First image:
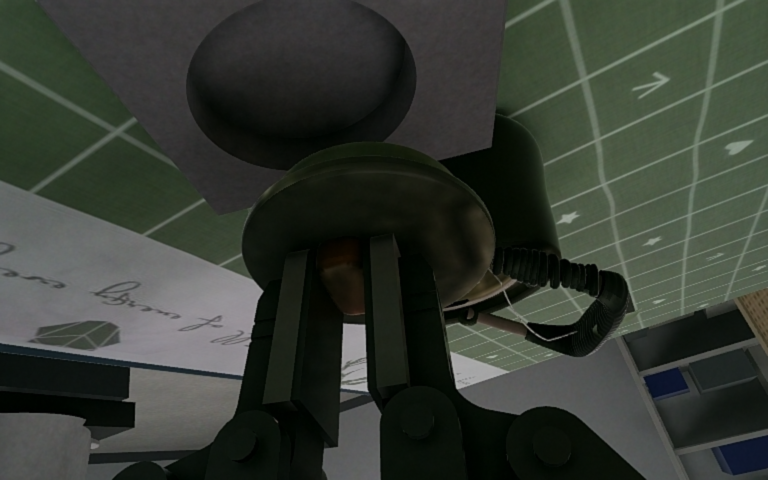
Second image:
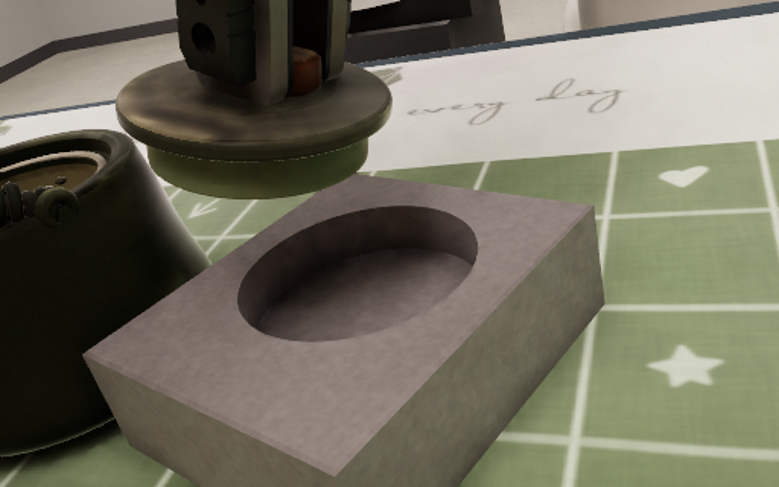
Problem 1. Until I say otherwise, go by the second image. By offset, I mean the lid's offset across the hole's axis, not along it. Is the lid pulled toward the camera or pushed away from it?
pushed
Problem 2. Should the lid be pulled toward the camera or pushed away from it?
pulled
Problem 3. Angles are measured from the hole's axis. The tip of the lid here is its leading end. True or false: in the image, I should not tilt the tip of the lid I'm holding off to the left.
True
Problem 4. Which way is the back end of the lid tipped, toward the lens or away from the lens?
Toward the lens
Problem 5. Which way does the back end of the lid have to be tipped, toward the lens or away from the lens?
Away from the lens
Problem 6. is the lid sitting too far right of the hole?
no
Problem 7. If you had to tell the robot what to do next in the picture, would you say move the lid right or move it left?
I'd say move it right.
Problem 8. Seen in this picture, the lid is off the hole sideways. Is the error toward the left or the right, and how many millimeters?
Toward the left, 14 mm
